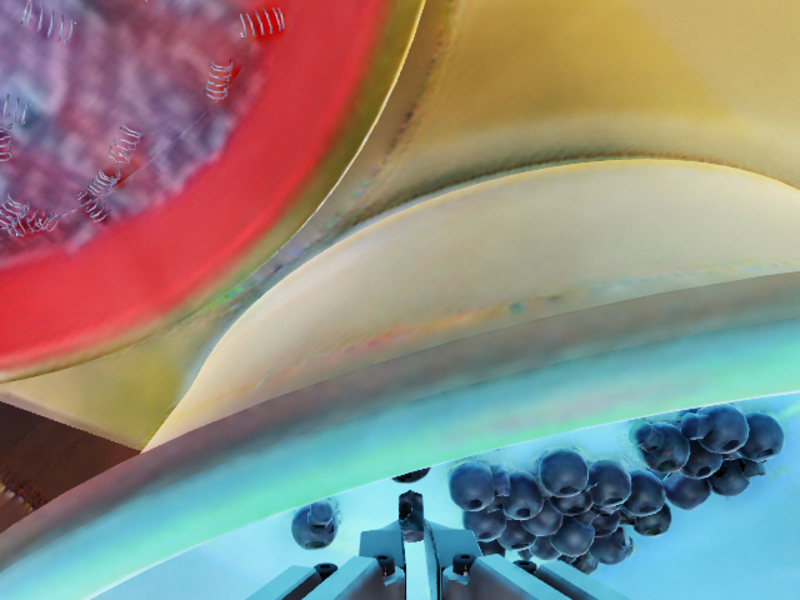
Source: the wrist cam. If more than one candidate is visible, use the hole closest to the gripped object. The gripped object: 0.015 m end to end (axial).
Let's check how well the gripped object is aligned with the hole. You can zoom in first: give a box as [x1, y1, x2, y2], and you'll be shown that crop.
[340, 440, 470, 570]
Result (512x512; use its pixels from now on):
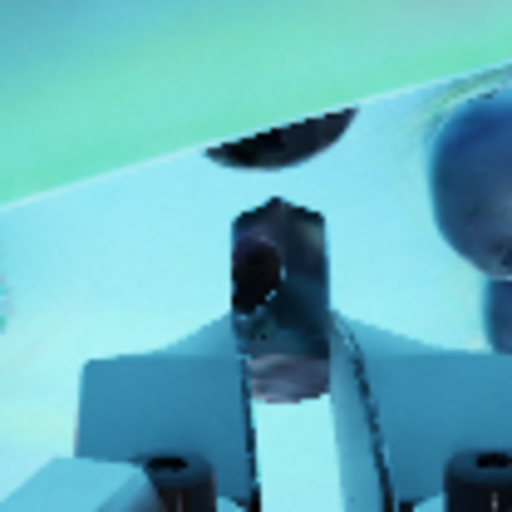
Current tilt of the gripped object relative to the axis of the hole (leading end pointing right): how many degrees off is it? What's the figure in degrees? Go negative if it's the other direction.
5.4
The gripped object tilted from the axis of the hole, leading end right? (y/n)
yes
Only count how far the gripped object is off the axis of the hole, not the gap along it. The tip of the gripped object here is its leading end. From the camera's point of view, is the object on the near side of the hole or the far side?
The far side.
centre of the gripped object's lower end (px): (277, 203)
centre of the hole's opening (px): (272, 138)
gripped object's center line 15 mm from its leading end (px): (284, 375)
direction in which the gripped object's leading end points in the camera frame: [-0.02, -0.73, 0.68]
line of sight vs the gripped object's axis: 62.9°
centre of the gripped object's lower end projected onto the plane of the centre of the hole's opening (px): (272, 168)
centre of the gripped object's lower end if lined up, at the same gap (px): (277, 173)
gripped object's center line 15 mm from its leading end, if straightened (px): (301, 373)
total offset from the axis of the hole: 5.3 mm
